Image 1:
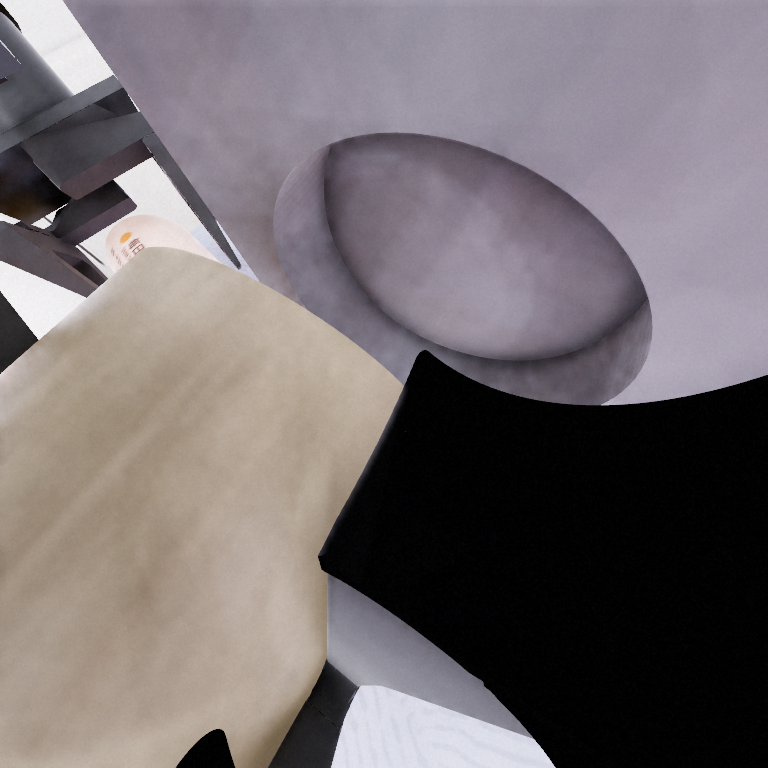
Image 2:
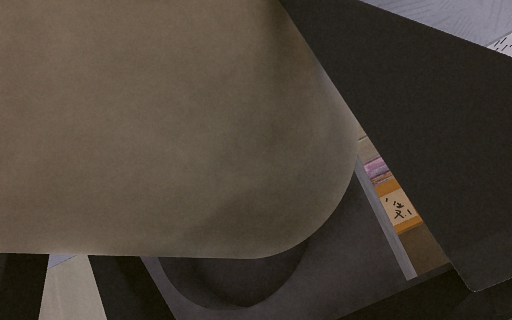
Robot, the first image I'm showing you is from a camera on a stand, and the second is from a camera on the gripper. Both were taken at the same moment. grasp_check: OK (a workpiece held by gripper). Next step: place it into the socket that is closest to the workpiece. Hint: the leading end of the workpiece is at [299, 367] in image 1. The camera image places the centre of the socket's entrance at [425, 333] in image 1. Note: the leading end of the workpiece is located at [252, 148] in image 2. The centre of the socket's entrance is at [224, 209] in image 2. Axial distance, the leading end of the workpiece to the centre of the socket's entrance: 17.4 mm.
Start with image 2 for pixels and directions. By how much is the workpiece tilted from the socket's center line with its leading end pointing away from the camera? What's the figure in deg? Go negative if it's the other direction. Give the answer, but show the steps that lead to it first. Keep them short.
If it were straight, the workpiece would be seen about 35° from end-on
It's seen about 35° from end-on
Its tail end leans 35 - 35 = 0°
Final answer: 0
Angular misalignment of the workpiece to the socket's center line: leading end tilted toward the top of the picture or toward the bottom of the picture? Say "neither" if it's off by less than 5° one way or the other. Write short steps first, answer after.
Leading end at [252, 148]
50 mm back along its center line: [149, 93]
If it were straight, that would be at [148, 93]
The difference has a component of 0.5 px toward the bottom of the picture
At about 4.09 px/mm, that's 0.5 / 4.09 = 0.1 mm
Its tail end leans asin(0.1 / 50) = 0° that way
Final answer: neither
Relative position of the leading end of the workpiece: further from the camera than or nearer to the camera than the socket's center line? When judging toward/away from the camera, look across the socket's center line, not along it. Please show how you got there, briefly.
Image 2: leading end at [252, 148], socket at [224, 209]
Image 1: leading end at [299, 367], socket at [425, 333]
Let g be the gap along the axis, d the offset away from image 2's camera, and s the offset downward in image 2
s ≈ -24.7 mm
In image 2 it looks -4.3 mm out along the axis: 0.59 g + 0.8 d + 0.11 s = -4.3
In image 1 it looks 22.2 mm out along the axis: 0.86 g + 0.25 d - 0.45 s = 22.2
Solving: g = 17.1 mm, d = -14.6 mm
Final answer: nearer
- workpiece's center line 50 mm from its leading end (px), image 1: [164, 564]
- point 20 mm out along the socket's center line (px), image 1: [385, 408]
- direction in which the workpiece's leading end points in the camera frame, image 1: [0.46, -0.83, 0.32]
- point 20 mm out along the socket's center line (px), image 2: [192, 201]
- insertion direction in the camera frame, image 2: [0.50, 0.25, 0.83]
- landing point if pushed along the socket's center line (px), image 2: [276, 160]
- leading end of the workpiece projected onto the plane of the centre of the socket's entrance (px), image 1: [333, 316]
